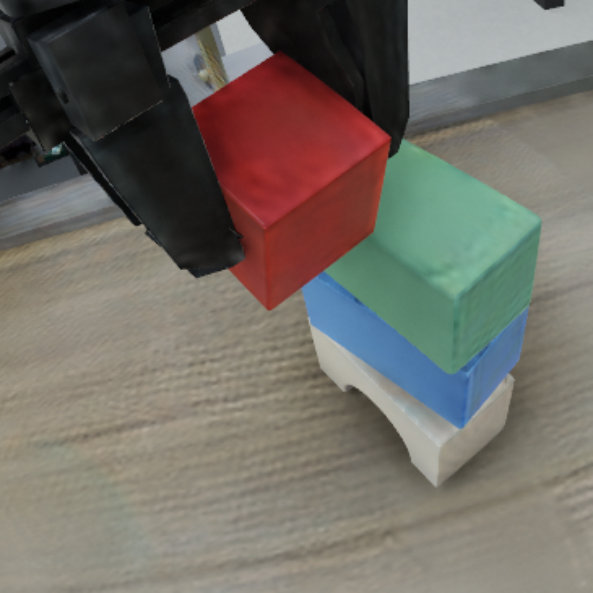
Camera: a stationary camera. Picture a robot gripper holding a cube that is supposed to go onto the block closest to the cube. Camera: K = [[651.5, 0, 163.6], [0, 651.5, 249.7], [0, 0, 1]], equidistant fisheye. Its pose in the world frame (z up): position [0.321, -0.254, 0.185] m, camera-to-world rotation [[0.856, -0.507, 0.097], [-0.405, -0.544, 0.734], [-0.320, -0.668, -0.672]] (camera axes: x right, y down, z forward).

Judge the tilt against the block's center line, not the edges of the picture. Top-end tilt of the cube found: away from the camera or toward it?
The top end is tilted 12.6° toward the camera.

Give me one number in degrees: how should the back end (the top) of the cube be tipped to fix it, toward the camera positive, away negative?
-12.6°

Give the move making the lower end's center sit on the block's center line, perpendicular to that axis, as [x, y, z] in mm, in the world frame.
[28.9, -5.1, 0.0]

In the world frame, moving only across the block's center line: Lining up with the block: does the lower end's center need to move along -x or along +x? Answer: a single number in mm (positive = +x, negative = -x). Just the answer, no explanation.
28.9

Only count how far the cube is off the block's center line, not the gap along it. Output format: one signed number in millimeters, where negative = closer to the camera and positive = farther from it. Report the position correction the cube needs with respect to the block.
9.9

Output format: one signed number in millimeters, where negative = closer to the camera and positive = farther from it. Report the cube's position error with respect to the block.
-9.9

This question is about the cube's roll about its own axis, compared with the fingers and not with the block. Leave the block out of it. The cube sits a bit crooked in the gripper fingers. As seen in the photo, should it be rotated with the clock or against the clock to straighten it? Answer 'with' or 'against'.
with

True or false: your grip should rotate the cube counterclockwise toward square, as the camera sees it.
False

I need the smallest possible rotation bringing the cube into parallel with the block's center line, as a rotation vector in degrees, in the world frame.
[-16, -2, 0]

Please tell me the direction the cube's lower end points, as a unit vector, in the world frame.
[-0.04, 0.27, -0.96]

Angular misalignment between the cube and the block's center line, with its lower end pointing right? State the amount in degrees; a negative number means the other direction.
-9.8

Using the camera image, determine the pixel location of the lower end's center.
[279, 224]

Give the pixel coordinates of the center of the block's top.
[402, 190]

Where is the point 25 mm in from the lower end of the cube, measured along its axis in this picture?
[276, 146]

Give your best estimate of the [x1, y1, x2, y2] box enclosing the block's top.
[274, 112, 545, 299]

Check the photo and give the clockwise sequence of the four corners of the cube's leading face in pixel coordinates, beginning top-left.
[180, 220], [284, 147], [378, 228], [271, 315]

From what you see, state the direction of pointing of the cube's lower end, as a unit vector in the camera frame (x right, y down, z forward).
[0.16, 0.52, 0.84]

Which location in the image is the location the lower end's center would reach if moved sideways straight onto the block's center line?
[400, 169]

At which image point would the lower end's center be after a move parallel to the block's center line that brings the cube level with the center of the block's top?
[285, 244]

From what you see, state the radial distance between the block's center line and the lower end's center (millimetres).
29.3 mm

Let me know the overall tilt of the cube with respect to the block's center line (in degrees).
15.9°
